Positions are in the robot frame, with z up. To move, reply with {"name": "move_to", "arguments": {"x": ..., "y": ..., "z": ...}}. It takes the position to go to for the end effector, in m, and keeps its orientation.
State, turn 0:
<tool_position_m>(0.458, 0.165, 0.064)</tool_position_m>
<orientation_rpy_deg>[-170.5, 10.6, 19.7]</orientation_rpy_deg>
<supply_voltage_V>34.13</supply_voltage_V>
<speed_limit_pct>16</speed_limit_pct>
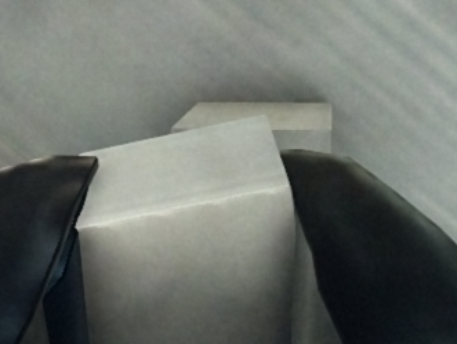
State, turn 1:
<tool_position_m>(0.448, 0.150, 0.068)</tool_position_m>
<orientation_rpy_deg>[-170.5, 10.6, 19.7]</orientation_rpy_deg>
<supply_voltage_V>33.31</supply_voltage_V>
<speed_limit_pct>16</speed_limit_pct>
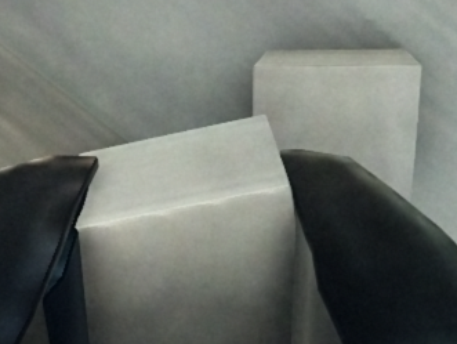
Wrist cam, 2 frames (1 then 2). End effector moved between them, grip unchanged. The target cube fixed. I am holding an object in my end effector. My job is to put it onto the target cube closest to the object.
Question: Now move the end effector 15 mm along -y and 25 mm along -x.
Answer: {"name": "move_to", "arguments": {"x": 0.423, "y": 0.135, "z": 0.068}}
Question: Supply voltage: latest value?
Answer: 33.31 V
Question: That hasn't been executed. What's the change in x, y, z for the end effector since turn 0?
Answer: (-0.010, -0.015, 0.004)
